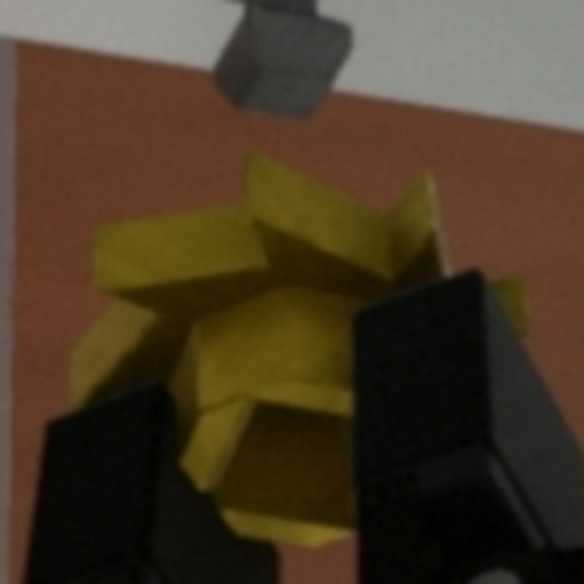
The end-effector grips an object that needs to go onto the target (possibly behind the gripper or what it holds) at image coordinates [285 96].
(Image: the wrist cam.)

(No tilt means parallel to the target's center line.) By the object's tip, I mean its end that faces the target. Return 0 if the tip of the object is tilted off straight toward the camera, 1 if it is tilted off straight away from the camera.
1
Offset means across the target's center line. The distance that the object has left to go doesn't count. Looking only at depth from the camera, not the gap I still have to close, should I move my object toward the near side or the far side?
Toward the near side.
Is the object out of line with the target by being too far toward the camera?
No
